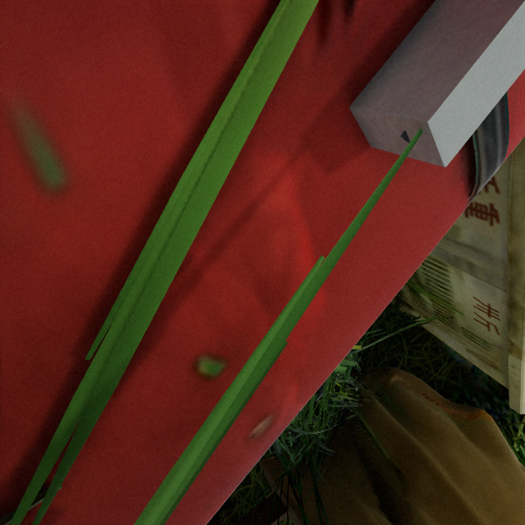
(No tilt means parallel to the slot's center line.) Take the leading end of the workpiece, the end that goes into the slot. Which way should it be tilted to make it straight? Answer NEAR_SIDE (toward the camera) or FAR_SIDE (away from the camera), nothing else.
NEAR_SIDE
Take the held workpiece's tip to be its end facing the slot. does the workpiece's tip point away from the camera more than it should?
yes
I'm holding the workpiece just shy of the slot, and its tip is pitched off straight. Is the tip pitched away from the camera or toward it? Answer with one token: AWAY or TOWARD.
AWAY
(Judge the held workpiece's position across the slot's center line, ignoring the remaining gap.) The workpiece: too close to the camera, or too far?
Too close
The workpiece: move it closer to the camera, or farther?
Farther
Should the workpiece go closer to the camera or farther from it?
Farther
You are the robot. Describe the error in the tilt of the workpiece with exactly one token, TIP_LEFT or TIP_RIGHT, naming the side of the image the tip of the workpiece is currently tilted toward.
TIP_LEFT
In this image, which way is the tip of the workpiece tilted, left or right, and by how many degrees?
Left, 3 degrees
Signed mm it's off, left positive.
-2.2 mm
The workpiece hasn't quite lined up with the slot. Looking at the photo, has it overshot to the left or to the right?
It has overshot to the right.
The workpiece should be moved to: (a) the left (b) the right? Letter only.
a
